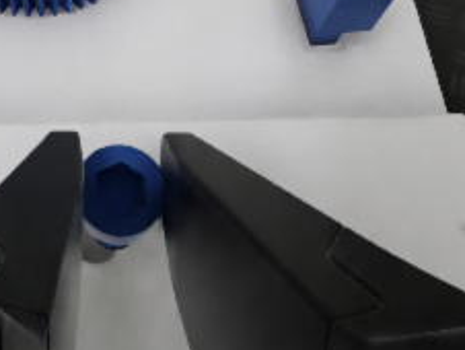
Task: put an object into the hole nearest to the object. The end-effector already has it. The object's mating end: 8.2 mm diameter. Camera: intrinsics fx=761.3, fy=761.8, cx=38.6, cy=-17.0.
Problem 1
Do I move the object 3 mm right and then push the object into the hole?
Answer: No. That move goes the wrong way. Tilt the object's top 4 degrees toward the top of the picture, pivoting on its bottom. Move the object 3 mm left. Then guide it straight in.
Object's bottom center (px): (114, 225)
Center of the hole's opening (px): (94, 237)
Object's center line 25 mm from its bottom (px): (119, 193)
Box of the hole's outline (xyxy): [70, 212, 119, 262]
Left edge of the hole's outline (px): (70, 237)
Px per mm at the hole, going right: 5.5
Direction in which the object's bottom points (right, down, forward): [0.06, 0.46, 0.89]

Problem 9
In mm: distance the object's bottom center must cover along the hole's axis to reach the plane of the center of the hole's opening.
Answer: Can't tell exactly when looking along the axis: roughly 3 to 18 mm. A look from the side would settle it.
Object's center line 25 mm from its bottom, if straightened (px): (122, 182)
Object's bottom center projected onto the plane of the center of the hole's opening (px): (111, 238)
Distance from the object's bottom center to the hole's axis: 3 mm
